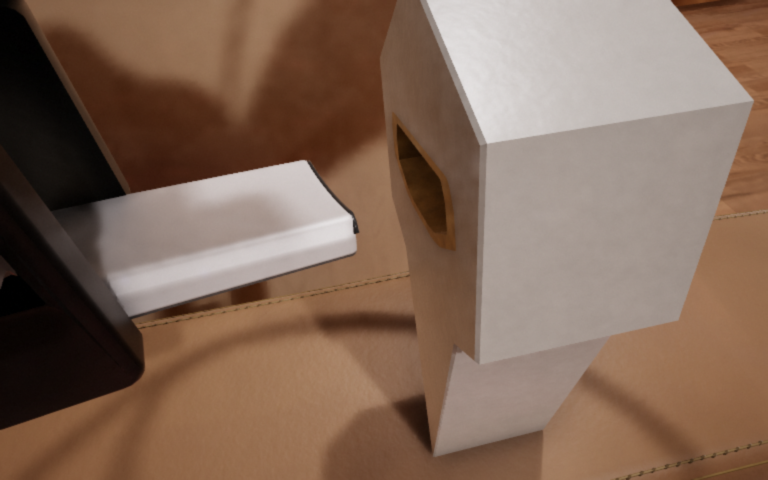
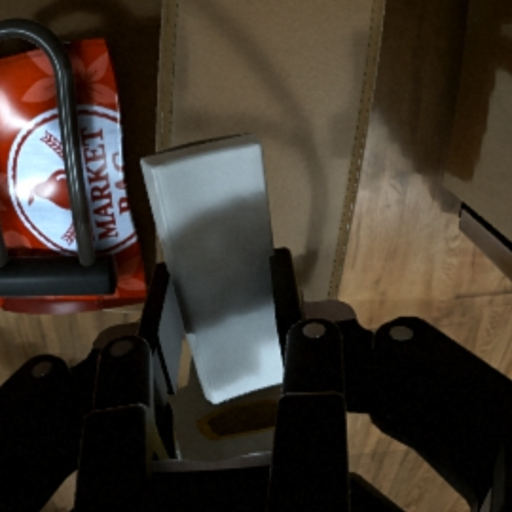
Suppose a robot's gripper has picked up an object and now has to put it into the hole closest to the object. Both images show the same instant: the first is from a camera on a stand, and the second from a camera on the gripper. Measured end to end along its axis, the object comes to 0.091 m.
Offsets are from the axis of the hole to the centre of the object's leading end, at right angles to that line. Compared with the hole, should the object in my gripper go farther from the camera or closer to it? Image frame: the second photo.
It should go farther from the camera.

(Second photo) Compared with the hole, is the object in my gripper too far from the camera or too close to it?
It's too close to the camera.

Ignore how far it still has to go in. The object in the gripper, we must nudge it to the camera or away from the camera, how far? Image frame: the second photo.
Away from the camera, 1 mm.

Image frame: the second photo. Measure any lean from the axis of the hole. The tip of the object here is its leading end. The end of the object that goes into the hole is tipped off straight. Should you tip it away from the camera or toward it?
toward

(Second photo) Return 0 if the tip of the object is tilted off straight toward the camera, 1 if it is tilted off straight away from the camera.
1

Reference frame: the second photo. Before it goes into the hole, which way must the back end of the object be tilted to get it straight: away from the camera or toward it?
The back end must be tilted 6.5° away from the camera.

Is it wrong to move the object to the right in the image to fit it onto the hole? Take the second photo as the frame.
No

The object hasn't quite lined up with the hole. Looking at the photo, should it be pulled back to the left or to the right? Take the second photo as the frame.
It should be pulled back to the right.

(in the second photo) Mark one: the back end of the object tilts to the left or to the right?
left

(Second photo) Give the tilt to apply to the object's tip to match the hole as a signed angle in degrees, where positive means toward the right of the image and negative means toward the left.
-11.0°

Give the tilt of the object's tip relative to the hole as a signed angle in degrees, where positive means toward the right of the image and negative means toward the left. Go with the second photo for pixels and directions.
+11.0°
